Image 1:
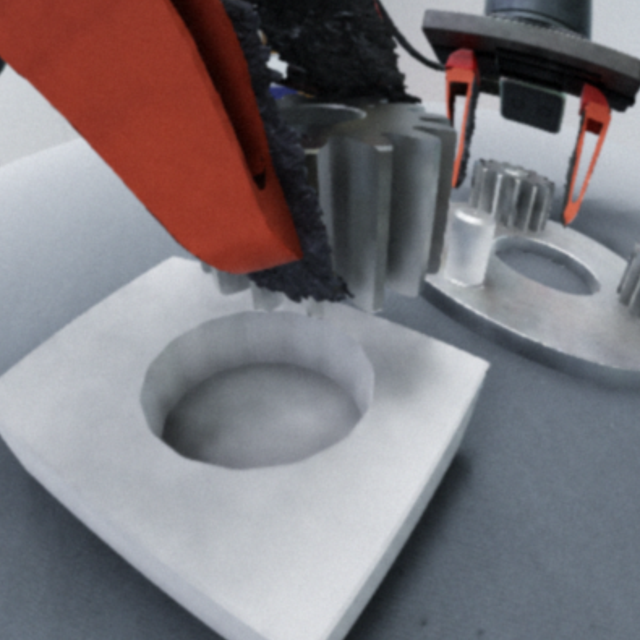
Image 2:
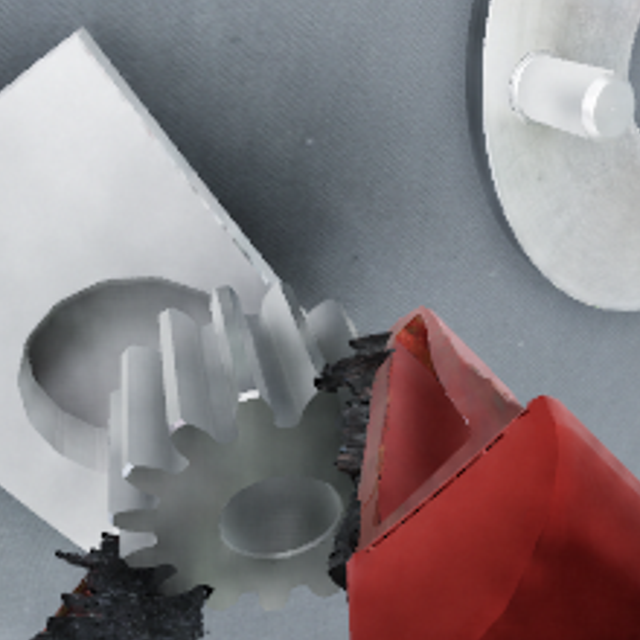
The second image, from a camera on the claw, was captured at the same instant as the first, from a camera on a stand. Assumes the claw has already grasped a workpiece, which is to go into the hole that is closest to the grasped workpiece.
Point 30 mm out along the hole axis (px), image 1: [236, 221]
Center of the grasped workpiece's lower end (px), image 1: [320, 247]
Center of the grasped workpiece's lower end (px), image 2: [249, 400]
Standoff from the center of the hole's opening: 19 mm
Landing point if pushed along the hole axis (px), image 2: [226, 341]
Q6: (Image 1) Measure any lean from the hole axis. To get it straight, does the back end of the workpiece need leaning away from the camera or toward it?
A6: Away from the camera
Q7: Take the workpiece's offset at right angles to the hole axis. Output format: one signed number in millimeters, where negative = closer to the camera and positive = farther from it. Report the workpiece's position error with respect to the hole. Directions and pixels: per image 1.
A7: 13
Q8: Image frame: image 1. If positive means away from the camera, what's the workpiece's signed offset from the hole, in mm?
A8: +13 mm
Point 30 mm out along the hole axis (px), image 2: [154, 496]
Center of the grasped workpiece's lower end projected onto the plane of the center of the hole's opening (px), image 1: [320, 332]
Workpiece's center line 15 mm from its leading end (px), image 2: [266, 466]
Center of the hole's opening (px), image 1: [255, 374]
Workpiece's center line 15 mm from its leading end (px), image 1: [316, 171]
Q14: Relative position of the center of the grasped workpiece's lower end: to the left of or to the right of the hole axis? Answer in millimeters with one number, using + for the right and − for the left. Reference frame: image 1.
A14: 13
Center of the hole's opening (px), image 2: [138, 385]
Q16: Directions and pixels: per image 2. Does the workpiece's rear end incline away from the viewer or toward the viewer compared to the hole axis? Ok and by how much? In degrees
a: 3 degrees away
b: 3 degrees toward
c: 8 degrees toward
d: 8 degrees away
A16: a
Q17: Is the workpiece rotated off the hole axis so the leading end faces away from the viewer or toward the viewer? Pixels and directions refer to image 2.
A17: Toward
